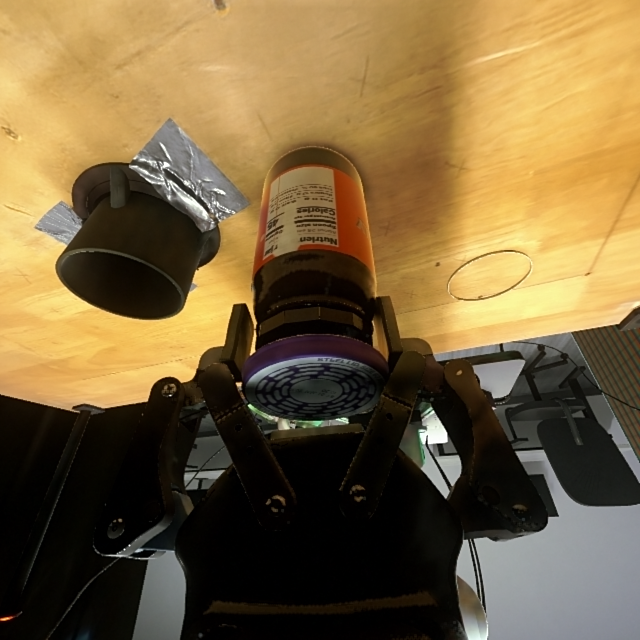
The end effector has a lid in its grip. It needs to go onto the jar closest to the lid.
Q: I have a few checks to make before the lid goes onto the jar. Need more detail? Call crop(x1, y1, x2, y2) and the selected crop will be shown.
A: crop(210, 240, 420, 450)
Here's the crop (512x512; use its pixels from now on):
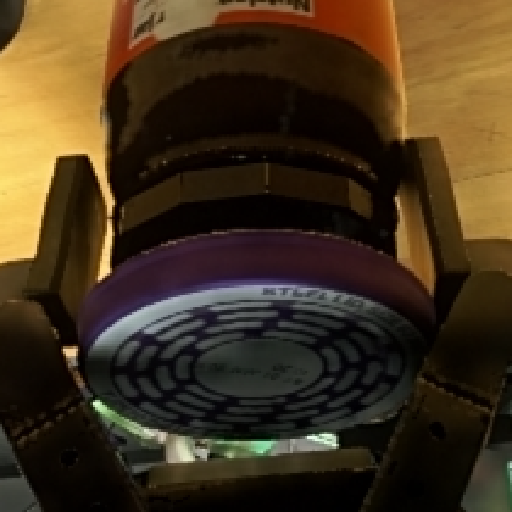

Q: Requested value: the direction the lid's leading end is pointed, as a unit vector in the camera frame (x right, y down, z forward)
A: [-0.04, -0.77, 0.64]

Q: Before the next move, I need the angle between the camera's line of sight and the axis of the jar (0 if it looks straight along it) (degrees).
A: 64°

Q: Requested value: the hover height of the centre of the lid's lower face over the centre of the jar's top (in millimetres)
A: 16.0 mm

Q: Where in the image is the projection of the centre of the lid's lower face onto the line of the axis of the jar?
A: (256, 344)

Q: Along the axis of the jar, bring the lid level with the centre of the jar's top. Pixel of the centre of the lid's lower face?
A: (256, 258)

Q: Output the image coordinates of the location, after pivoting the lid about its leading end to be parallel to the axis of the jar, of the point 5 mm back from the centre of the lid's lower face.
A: (257, 358)

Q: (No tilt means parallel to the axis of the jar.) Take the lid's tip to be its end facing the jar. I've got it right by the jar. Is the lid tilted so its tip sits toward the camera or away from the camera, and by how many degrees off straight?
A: Tip away from the camera, 8°

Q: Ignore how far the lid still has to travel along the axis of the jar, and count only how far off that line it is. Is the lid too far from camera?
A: No

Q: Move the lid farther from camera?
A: Yes

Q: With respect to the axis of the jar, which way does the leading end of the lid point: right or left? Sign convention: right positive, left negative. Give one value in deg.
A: -1

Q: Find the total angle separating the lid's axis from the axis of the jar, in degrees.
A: 8°
